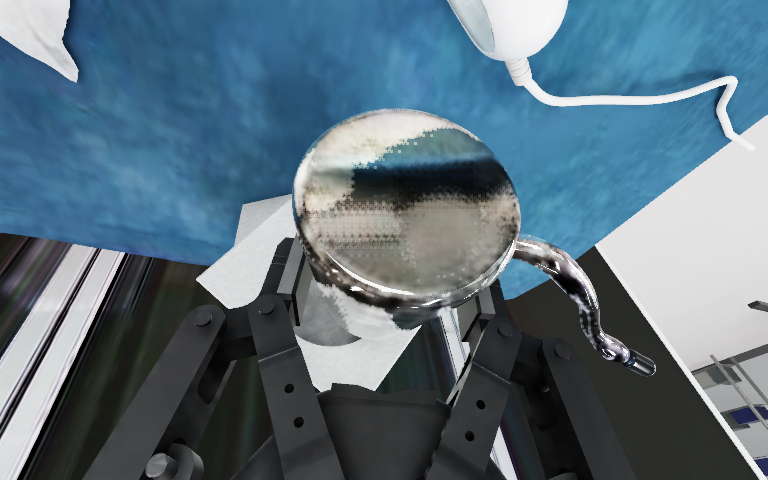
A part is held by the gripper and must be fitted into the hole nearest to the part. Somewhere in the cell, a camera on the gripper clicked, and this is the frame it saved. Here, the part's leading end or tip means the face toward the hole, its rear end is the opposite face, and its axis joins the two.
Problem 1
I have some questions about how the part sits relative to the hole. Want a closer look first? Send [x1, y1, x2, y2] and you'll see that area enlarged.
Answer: [190, 110, 560, 480]
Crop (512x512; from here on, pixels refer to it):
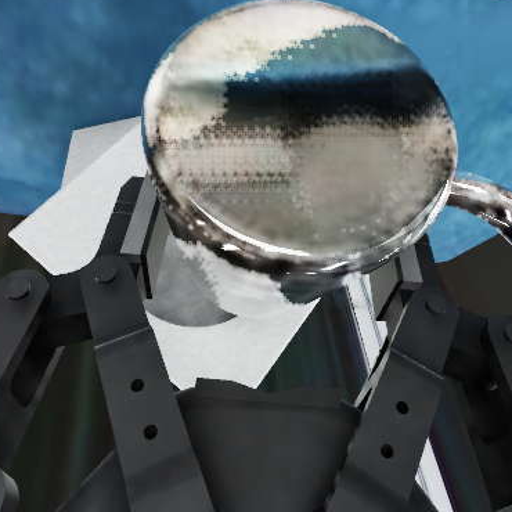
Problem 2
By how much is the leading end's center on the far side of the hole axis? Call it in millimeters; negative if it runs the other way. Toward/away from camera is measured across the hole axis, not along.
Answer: -1
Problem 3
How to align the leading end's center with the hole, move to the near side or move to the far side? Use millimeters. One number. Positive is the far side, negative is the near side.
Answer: 1
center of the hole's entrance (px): [200, 242]
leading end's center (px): [259, 241]
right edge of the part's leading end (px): [332, 253]
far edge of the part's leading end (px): [268, 175]
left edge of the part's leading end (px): [184, 229]
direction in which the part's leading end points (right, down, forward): [-0.13, 0.44, 0.89]
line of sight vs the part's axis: 20°
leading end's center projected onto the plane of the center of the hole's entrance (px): [254, 254]
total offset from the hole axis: 23 mm
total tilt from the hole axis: 0°
